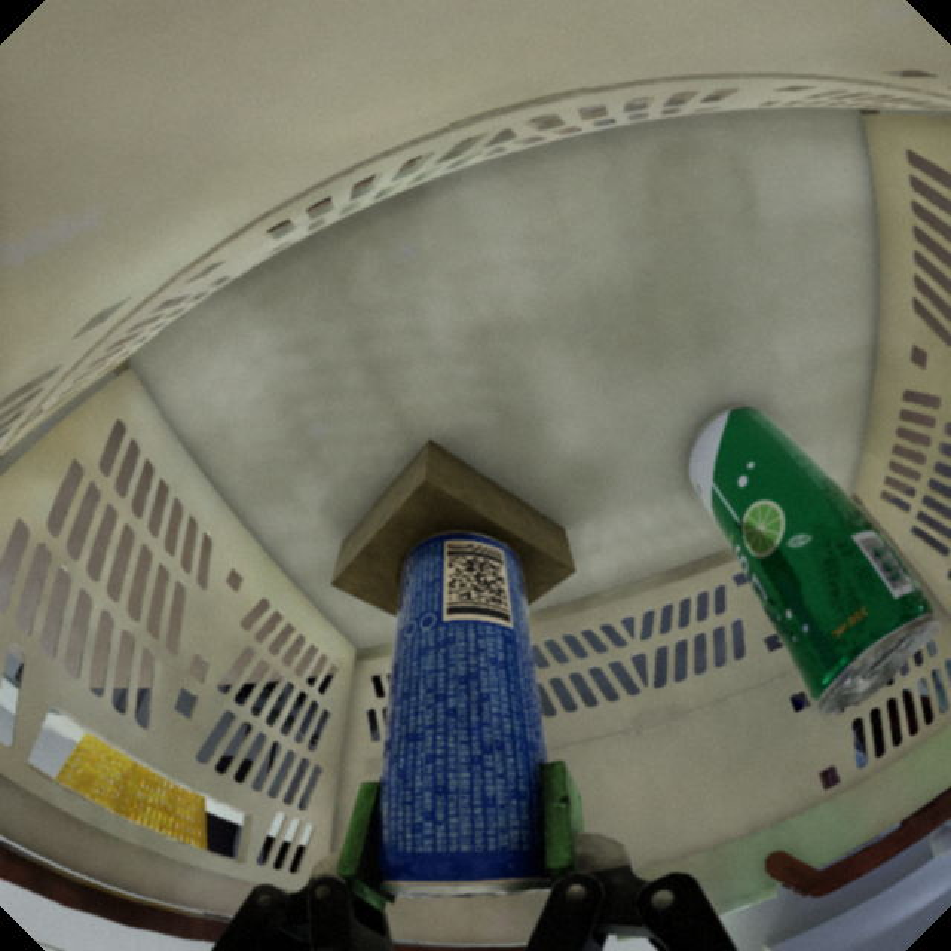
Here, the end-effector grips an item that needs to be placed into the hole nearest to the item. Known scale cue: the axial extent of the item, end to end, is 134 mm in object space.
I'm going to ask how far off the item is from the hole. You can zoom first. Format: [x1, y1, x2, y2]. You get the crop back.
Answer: [180, 381, 750, 951]
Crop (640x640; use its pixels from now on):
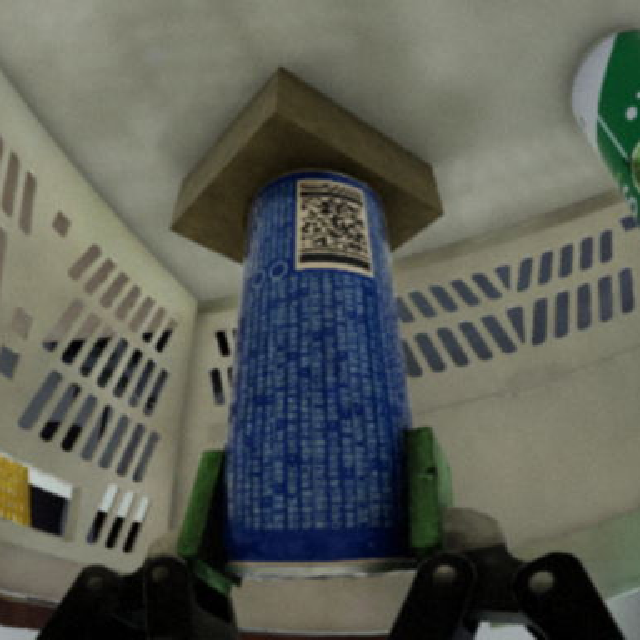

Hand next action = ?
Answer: Shift the item 3.9 mm left and 8.4 mm away from the camera. Then push it straight in.

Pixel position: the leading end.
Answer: (316, 211)

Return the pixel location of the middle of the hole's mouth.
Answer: (306, 224)

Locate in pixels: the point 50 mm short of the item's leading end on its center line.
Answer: (318, 320)

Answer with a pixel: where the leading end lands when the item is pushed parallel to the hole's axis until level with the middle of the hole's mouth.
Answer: (316, 210)

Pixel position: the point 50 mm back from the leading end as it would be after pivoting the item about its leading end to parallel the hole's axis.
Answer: (317, 321)
